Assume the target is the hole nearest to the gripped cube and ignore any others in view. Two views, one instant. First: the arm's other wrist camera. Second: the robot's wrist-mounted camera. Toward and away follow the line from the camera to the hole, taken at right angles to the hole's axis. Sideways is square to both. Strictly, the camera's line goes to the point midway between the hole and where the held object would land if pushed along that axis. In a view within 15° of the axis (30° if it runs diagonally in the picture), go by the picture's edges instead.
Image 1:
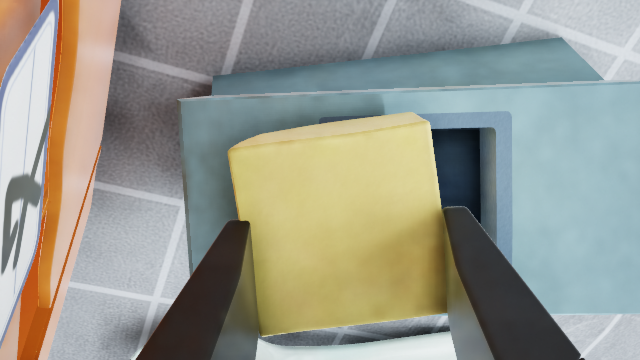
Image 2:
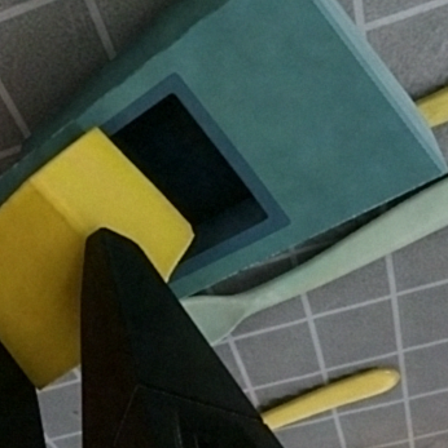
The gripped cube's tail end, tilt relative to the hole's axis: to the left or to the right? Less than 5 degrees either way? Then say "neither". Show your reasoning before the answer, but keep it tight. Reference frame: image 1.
Leading end at (346, 197)
30 mm back along its center line: (342, 230)
If it were straight, that would be at (340, 228)
The difference has a component of 2.3 px to the right
At about 5.63 px/mm, that's 2.3 / 5.63 = 0.4 mm
Its tail end leans asin(0.4 / 30) = 1° that way, so its leading end points to the left
Answer: neither
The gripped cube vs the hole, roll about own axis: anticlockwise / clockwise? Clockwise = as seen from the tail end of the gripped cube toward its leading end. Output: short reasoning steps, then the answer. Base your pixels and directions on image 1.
Across its leading end, its midline runs from (269, 207) to (424, 186)
Matched to the hole, that would run from (268, 199) to (424, 195)
So it's rolled about 6° anticlockwise
Answer: Anticlockwise
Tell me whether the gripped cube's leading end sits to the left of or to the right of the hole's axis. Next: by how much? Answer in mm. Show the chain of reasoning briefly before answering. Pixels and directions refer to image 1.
Leading end at (346, 197), hole at (416, 207)
Gap along the axis ≈ 4.0 mm
Pushed straight in, it lands at (346, 193)
Its miss has a component of 69.8 px to the left
Scale that way ≈ 4.36 px/mm
Offset = 69.8 / 4.36 = 16.0 mm
Answer: 16.0 mm left
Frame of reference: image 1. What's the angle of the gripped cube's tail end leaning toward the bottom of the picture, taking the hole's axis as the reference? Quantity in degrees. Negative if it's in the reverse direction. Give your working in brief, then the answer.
Leading end at (346, 197)
30 mm back along its center line: (342, 230)
If it were straight, that would be at (340, 228)
The difference has a component of 2.4 px toward the bottom of the picture
At about 5.49 px/mm, that's 2.4 / 5.49 = 0.4 mm
Its tail end leans asin(0.4 / 30) = 1° that way, so its leading end points toward the top of the picture
Answer: 1
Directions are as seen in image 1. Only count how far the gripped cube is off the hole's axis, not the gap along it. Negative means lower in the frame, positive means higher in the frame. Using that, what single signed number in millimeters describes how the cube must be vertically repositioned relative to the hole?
-2.9 mm
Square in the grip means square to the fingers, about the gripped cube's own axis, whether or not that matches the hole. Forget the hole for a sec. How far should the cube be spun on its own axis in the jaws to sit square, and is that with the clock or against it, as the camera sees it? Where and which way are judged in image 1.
4 degrees with the clock
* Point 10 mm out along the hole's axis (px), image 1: (419, 216)
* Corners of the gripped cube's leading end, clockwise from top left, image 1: (257, 132), (414, 110), (433, 260), (281, 279)
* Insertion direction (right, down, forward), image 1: [0.08, -0.16, 0.98]
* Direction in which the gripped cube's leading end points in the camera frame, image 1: [0.06, -0.17, 0.98]
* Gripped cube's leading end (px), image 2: (99, 216)
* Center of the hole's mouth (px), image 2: (160, 191)
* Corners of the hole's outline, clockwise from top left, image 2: (64, 168), (173, 90), (270, 217), (150, 280)
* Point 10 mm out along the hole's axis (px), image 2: (148, 209)
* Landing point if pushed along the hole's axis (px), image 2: (105, 209)
